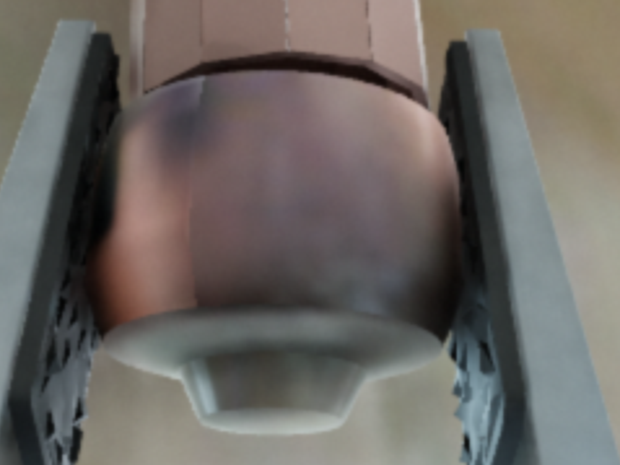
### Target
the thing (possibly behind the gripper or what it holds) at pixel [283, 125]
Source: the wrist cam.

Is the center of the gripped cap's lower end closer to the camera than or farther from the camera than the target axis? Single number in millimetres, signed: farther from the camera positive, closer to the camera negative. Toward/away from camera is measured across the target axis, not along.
0

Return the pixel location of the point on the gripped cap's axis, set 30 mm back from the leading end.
(271, 417)

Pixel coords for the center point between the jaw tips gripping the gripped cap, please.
(281, 100)

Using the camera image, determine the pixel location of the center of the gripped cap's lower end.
(280, 149)

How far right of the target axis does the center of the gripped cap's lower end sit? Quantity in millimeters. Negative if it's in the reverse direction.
-1

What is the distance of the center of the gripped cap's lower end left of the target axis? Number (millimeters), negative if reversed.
1

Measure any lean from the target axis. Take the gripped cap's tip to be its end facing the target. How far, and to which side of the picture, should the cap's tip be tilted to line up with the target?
4° to the left

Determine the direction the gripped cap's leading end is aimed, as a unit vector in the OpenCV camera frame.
[0.00, -0.90, 0.43]
